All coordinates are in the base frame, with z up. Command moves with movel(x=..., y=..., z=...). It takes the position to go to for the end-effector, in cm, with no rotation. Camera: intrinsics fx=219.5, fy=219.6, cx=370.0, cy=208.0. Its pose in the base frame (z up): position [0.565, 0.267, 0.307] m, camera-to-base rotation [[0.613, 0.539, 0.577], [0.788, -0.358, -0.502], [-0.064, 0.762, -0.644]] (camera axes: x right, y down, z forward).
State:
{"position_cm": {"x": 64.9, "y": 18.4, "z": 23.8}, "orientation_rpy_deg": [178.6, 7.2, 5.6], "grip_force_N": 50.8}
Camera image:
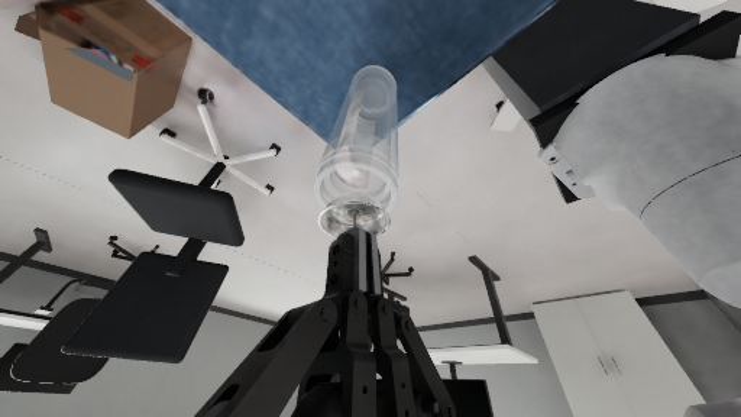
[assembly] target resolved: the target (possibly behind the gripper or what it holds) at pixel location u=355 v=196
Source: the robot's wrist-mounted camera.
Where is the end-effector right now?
{"x": 64.9, "y": 18.4, "z": 23.8}
